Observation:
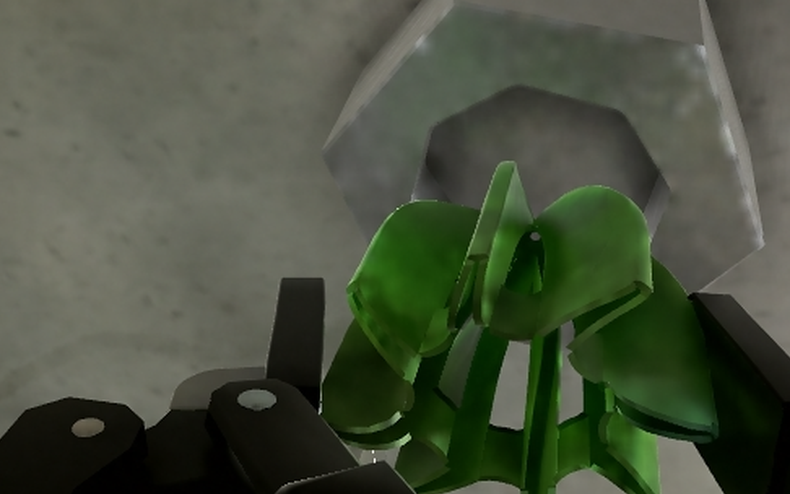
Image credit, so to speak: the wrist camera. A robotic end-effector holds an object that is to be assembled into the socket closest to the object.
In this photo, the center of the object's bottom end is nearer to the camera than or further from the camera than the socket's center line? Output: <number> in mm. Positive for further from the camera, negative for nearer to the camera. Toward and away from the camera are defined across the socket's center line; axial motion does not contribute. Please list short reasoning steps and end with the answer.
Leading end at (535, 236), socket at (535, 199)
Gap along the axis ≈ 15.8 mm
Pushed straight in, it lands at (542, 190)
Its miss has a component of 10.0 px nearer to the camera
Scale that way ≈ 4.1 px/mm
Offset = 10.0 / 4.1 = 2.4 mm
Final answer: -2.4

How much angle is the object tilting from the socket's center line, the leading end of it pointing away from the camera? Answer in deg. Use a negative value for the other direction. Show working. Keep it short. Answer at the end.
If it were straight, the object would be seen about 36° from end-on
It's seen about 34° from end-on
Its rear end leans 36 - 34 = 2° nearer to the camera, so its leading end points further from the camera
Final answer: 2

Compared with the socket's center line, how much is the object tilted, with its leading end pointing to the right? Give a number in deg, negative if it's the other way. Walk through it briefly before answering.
Leading end at (535, 236)
50 mm back along its center line: (503, 424)
If it were straight, that would be at (504, 434)
The difference has a component of 2.9 px to the left
At about 6.89 px/mm, that's 2.9 / 6.89 = 0.4 mm
Its rear end leans asin(0.4 / 50) = 0° that way
Final answer: 0

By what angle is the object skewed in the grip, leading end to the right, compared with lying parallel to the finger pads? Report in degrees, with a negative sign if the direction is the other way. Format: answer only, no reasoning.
14

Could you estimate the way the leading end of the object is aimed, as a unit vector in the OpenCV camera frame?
[0.23, -0.50, 0.84]
